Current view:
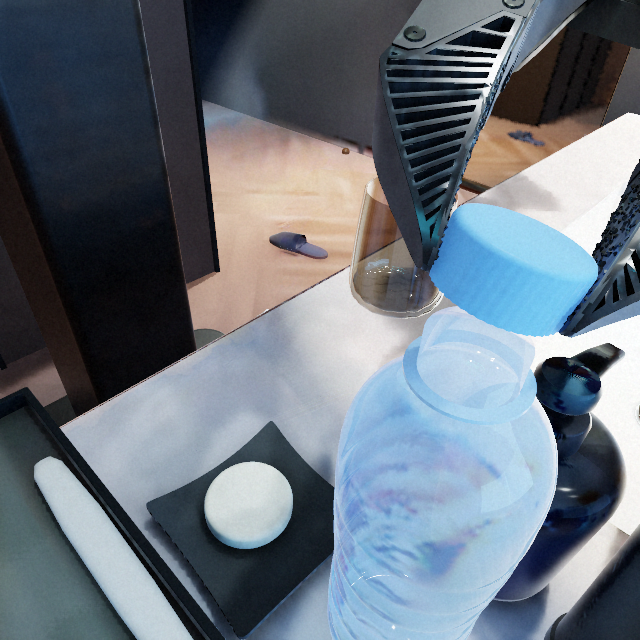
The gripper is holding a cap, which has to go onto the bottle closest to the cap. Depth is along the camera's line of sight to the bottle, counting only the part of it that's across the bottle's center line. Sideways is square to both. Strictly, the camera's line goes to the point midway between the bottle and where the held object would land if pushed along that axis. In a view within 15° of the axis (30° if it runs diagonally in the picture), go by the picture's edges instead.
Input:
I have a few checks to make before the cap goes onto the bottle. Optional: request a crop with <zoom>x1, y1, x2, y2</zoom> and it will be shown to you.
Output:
<zoom>360, 160, 640, 440</zoom>
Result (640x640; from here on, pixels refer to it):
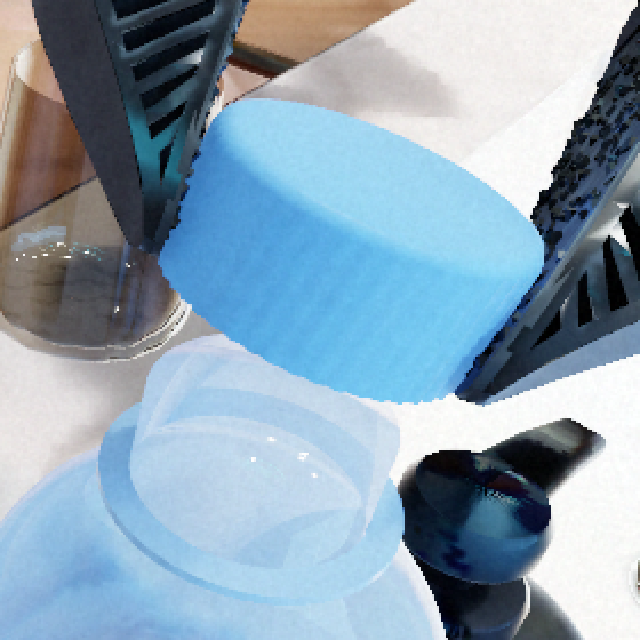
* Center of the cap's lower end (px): (306, 301)
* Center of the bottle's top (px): (270, 407)
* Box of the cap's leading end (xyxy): [155, 217, 462, 404]
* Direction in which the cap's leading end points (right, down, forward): [-0.27, 0.79, 0.56]
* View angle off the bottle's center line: 53.0°
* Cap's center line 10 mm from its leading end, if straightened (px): (335, 209)
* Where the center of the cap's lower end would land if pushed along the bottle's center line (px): (273, 406)

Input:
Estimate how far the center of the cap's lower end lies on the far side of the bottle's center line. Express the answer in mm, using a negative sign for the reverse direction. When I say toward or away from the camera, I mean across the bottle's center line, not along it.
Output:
0.4

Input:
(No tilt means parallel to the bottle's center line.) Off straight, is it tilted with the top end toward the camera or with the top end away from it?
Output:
Top away

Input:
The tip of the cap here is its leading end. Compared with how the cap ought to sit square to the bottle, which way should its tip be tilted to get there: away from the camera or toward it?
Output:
Away from the camera

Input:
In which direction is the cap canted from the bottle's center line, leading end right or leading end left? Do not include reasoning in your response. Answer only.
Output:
Left

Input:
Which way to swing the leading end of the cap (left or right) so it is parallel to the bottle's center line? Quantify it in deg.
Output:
11.2° right
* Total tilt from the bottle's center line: 13.9°
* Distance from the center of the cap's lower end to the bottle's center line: 0.4 mm
